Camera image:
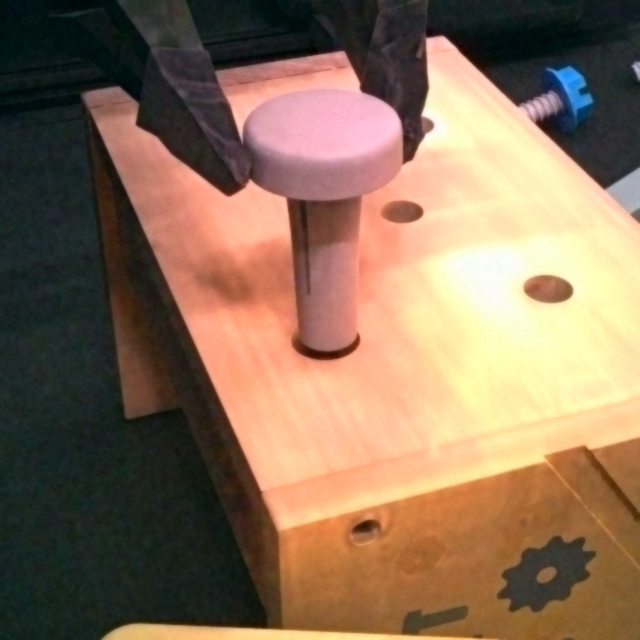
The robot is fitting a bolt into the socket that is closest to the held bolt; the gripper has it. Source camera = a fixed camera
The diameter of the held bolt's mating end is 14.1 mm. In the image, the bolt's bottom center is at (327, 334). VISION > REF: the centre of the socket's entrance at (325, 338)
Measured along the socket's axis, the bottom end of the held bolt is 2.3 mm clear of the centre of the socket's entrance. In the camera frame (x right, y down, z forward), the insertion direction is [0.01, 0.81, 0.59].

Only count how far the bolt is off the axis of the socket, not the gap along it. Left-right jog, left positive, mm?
1 mm
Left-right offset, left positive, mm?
-1 mm
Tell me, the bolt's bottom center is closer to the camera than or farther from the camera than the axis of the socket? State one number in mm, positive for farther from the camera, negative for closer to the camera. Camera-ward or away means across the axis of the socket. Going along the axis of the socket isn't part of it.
-2
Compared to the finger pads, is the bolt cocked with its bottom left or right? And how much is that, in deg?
0 degrees
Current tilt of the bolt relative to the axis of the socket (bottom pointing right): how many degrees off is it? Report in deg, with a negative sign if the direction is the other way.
1
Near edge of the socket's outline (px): (325, 360)
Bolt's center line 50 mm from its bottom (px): (322, 144)
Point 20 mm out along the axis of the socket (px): (324, 268)
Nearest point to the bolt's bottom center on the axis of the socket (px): (325, 330)
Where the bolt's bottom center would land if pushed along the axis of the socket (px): (328, 342)
